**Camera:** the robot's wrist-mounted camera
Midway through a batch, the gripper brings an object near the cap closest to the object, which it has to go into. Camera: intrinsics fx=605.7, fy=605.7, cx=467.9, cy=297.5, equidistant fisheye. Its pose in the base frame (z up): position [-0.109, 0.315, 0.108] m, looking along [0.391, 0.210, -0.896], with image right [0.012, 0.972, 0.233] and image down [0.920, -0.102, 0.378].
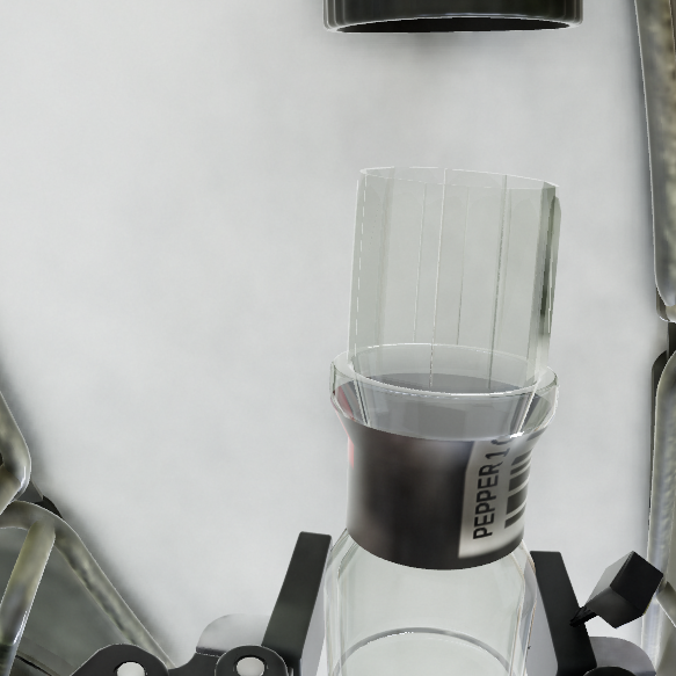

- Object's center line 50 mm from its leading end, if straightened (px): (464,411)

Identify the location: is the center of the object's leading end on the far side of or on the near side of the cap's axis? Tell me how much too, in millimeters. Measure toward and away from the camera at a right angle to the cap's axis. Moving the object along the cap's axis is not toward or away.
Hard to tell from this view: probably between 3 mm to the near side and 12 mm to the far side. A closer look or another angle would help.
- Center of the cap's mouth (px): (453,25)

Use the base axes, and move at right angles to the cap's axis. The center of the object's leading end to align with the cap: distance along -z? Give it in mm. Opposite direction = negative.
-4
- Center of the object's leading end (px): (459,177)
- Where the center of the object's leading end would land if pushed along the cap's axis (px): (456,26)

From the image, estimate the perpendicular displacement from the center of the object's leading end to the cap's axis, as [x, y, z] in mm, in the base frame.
[0.0, -1.5, 3.9]

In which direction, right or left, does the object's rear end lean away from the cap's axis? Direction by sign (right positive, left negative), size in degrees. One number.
-5.5
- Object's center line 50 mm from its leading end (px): (440,440)

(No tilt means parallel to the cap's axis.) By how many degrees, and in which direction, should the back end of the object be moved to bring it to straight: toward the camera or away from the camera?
15.4°, away from the camera

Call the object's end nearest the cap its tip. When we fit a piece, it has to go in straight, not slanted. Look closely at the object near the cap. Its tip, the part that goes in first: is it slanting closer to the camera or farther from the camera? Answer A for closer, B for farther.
B
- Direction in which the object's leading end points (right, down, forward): [0.08, -0.99, -0.12]

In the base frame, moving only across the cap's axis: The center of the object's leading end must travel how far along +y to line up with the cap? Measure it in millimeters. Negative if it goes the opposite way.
-1

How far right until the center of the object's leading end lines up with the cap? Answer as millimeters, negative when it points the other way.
-1

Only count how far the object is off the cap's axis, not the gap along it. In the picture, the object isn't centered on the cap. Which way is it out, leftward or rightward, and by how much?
Rightward, 1 mm

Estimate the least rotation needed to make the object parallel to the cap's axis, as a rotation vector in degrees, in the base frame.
[0, 14, 9]
